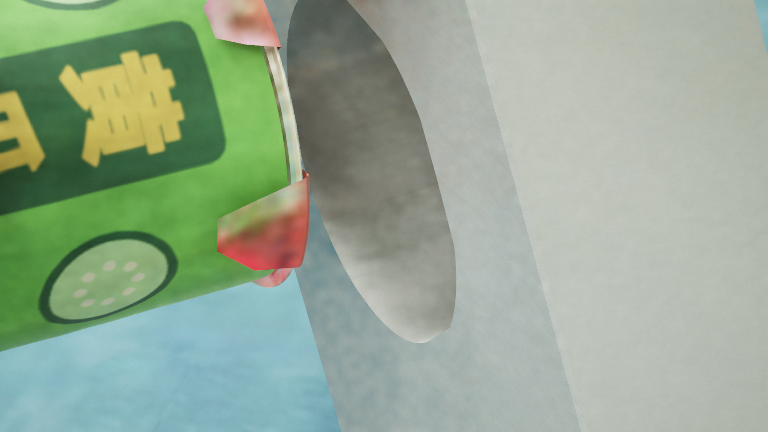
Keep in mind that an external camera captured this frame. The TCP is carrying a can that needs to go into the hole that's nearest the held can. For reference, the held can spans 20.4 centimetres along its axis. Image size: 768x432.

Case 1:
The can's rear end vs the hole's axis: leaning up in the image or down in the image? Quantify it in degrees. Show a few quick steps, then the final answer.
Leading end at x=230, y=105
30 mm back along its center line: x=71, y=143
If it were straight, that would be at x=72, y=153
The difference has a component of 9.4 px up in the image
At about 5.73 px/mm, that's 9.4 / 5.73 = 1.6 mm
Its rear end leans asin(1.6 / 30) = 3° that way, so its leading end points down in the image
Answer: Up, 3°
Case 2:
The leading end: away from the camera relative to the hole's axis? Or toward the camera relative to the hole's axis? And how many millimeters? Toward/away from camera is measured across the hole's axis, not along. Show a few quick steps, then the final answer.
Leading end at x=230, y=105, hole at x=365, y=169
Gap along the axis ≈ 21.9 mm
Pushed straight in, it lands at x=338, y=72
Its miss has a component of 3.6 px toward the camera
Scale that way ≈ 1.79 px/mm
Offset = 3.6 / 1.79 = 2.0 mm
Answer: Toward, 2.0 mm
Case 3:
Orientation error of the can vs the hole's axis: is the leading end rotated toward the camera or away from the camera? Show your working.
Leading end at x=230, y=105
30 mm back along its center line: x=71, y=143
If it were straight, that would be at x=72, y=153
The difference has a component of 1.6 px toward the camera
At about 1.06 px/mm, that's 1.6 / 1.06 = 1.5 mm
Its rear end leans asin(1.5 / 30) = 3° that way, so its leading end points away from the camera
Answer: Away
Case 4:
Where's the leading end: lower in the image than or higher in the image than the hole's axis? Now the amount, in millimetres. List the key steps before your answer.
Leading end at x=230, y=105, hole at x=365, y=169
Gap along the axis ≈ 21.9 mm
Pushed straight in, it lands at x=338, y=72
Its miss has a component of 99.7 px up in the image
Scale that way ≈ 5.37 px/mm
Offset = 99.7 / 5.37 = 18.6 mm
Answer: Higher, 18.6 mm
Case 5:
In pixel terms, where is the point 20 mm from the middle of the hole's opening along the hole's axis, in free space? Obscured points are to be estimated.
x=267, y=200
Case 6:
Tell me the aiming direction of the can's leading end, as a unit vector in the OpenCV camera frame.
[0.89, -0.24, 0.39]
